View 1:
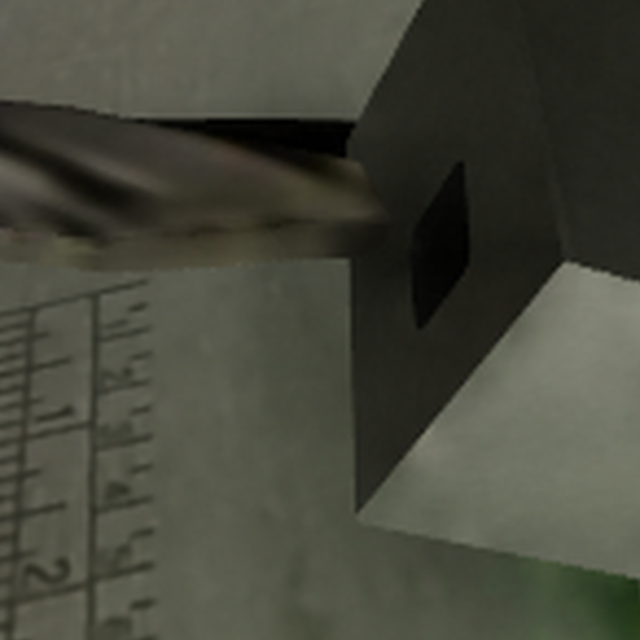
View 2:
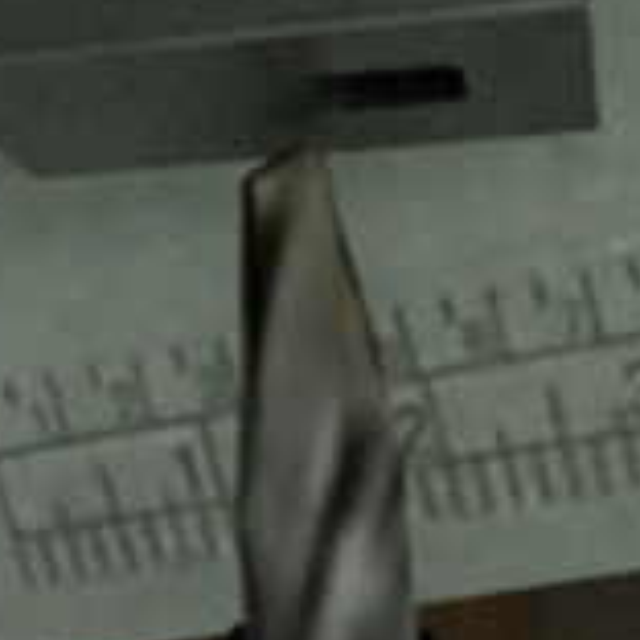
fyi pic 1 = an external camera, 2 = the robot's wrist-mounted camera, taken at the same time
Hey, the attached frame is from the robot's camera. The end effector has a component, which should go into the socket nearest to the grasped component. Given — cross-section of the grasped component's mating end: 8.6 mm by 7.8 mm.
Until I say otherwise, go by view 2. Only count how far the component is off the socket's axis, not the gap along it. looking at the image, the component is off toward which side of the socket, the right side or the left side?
the left side

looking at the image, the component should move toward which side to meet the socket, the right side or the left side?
the right side

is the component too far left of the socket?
yes

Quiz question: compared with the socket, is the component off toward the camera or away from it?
Away from it

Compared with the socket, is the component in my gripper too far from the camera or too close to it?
It's too far from the camera.

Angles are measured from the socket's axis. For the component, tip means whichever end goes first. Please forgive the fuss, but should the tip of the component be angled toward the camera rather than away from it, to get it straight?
No

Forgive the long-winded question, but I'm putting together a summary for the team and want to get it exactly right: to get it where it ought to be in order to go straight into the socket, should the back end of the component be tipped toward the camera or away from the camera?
Toward
